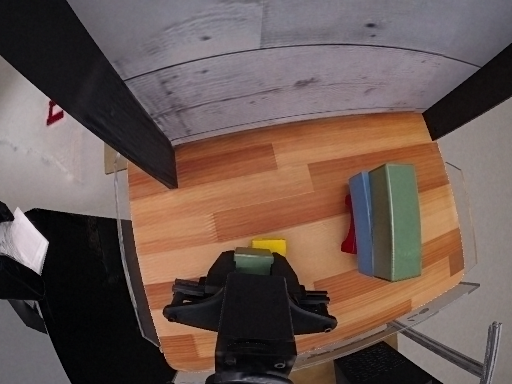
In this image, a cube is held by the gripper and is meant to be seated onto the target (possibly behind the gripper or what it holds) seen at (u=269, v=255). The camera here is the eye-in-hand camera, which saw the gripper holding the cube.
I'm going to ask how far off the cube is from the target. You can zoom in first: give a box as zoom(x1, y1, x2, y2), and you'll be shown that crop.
zoom(180, 180, 320, 320)
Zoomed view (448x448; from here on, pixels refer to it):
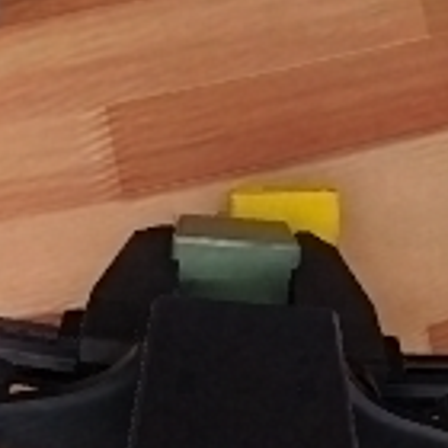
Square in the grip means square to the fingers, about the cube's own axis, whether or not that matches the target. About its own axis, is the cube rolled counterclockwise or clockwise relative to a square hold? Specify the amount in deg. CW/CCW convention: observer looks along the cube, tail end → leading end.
1 degree counterclockwise
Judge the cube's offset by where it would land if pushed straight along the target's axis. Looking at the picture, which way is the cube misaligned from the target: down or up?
Down
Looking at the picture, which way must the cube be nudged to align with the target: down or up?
Up
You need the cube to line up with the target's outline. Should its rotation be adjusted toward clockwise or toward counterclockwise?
It should be adjusted toward counterclockwise.
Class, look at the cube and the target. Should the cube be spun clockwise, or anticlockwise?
anticlockwise
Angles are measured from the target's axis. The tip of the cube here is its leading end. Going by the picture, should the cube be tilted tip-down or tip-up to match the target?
tip-down
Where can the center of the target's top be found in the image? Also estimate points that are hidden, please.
(286, 242)
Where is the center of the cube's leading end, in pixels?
(229, 271)
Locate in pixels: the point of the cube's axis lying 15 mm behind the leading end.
(230, 286)
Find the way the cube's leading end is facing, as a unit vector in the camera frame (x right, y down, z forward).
[-0.03, 0.06, 1.00]
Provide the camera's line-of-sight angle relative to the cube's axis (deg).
14
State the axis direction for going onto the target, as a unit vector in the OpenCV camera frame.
[-0.03, 0.17, 0.99]
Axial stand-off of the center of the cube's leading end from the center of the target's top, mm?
Hard to tell from nearly end-on: probably 0 to 17 mm. A look from the side would help.
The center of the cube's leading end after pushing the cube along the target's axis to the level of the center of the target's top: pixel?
(229, 267)
